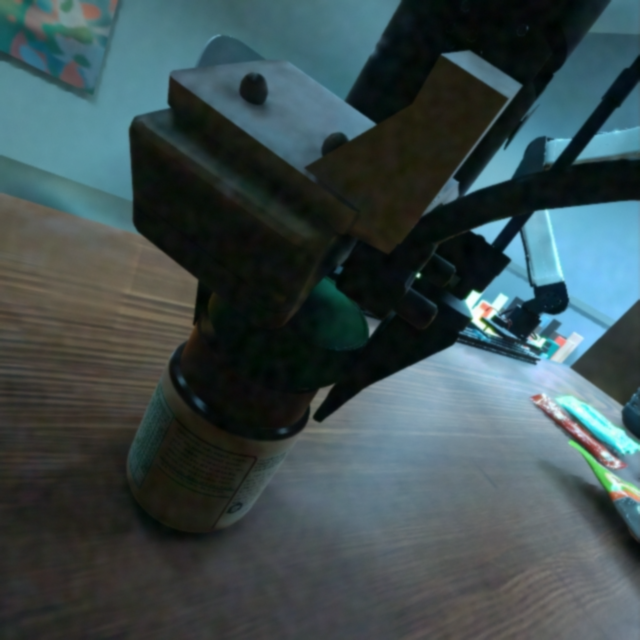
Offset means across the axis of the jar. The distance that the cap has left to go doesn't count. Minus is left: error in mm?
3.2 mm

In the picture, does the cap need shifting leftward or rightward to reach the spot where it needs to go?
It needs shifting leftward.

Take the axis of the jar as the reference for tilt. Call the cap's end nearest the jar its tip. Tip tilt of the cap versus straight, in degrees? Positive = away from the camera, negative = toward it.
+8°

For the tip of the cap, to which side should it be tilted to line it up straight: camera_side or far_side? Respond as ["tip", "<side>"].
["tip", "camera_side"]

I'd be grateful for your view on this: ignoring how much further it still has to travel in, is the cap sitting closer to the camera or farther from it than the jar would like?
farther

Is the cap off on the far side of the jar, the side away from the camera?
Yes
